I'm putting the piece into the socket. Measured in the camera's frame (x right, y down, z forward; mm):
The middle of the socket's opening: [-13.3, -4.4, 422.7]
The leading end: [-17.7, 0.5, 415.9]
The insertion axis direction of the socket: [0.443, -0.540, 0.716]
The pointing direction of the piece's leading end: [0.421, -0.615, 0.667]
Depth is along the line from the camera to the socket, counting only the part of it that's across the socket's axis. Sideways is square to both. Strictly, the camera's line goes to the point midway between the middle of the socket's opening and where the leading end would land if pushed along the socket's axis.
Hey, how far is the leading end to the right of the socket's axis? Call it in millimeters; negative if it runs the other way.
0
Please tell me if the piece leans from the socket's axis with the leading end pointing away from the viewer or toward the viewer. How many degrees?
4° toward
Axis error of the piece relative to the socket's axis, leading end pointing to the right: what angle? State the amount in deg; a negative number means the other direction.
-4
